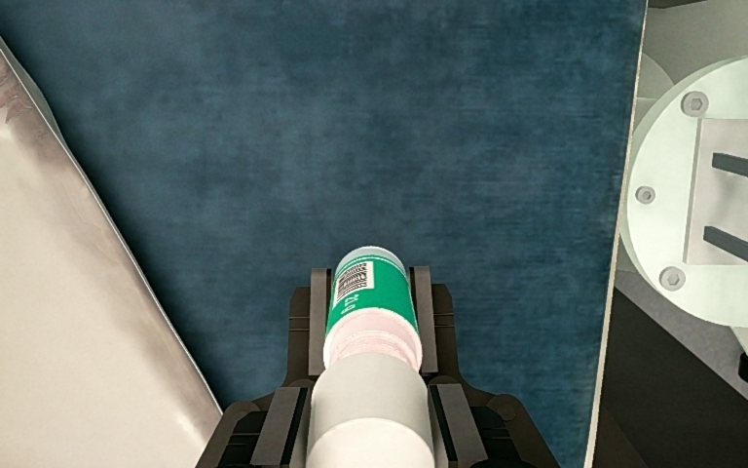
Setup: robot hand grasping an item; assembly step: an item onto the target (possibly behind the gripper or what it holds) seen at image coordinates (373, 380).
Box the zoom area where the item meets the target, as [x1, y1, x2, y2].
[230, 238, 460, 468]
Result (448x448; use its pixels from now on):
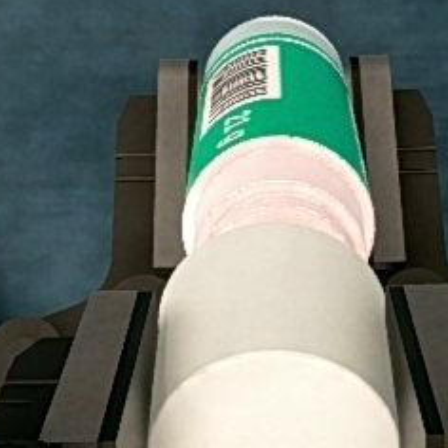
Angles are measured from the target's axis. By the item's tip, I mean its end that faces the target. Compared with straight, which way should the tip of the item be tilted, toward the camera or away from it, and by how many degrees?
Away from the camera, 9°
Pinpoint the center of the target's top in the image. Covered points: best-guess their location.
(280, 277)
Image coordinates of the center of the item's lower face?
(273, 320)
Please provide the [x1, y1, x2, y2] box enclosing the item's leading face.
[159, 221, 388, 414]
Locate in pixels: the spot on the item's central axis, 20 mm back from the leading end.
(274, 434)
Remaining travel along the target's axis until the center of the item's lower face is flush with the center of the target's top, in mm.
12.4 mm
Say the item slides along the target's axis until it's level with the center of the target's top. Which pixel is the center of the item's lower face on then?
(272, 276)
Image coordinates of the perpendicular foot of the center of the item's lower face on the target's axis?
(282, 322)
